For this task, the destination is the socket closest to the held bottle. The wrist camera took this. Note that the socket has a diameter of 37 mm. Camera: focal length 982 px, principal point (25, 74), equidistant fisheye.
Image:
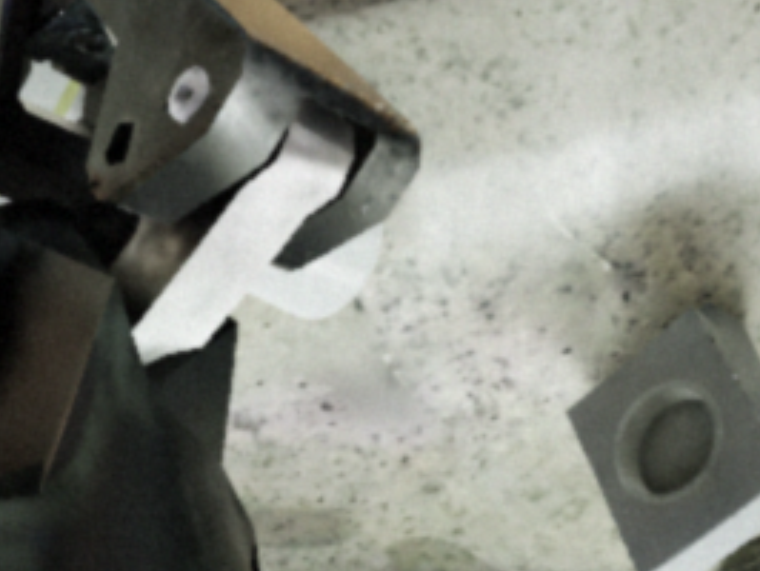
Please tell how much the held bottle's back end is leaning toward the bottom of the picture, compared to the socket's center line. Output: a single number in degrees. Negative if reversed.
0

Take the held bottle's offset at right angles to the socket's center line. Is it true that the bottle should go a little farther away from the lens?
No

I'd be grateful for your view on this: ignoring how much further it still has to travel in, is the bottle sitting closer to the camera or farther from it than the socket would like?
farther
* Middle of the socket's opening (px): (666, 441)
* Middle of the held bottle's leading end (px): (335, 256)
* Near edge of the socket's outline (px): (706, 463)
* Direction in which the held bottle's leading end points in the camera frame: [0.83, 0.47, 0.30]
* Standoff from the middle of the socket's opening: 161 mm
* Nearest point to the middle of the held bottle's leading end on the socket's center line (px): (369, 275)
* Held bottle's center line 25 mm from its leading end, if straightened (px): (261, 215)
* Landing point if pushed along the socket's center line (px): (636, 424)
